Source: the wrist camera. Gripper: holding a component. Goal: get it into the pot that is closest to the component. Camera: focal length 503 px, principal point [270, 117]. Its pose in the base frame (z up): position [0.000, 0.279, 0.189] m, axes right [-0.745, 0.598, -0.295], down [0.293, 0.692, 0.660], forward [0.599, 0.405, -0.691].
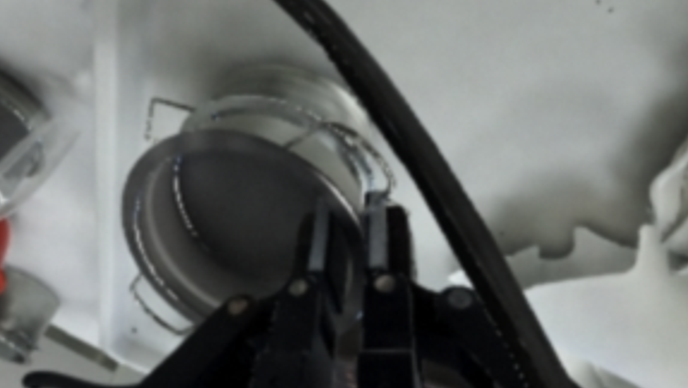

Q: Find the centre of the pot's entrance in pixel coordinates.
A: [271, 176]
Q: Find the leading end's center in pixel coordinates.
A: [264, 205]
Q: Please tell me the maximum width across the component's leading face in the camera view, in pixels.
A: 203 px
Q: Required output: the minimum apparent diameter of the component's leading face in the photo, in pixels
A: 157 px
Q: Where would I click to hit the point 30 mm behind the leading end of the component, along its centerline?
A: [237, 251]
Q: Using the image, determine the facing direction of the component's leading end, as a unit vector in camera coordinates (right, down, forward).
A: [0.32, -0.41, 0.86]
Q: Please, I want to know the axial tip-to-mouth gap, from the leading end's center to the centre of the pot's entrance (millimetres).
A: 29 mm
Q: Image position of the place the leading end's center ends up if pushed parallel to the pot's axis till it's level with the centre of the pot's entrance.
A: [283, 156]
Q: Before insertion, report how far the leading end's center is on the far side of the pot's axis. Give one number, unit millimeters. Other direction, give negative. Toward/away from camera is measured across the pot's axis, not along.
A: -17
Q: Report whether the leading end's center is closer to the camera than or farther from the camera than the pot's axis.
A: closer
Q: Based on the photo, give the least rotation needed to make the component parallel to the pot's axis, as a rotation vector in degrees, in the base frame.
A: [-15, 9, 0]
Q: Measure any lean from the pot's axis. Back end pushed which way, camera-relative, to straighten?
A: Away from the camera.
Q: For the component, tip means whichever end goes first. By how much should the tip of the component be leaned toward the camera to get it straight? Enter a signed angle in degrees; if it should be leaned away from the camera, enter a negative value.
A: 16°
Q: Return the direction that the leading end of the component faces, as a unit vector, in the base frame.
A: [0.16, 0.26, -0.95]
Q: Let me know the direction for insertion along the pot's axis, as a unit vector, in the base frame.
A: [0.00, 0.00, -1.00]
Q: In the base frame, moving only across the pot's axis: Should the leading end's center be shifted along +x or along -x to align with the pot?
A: +x
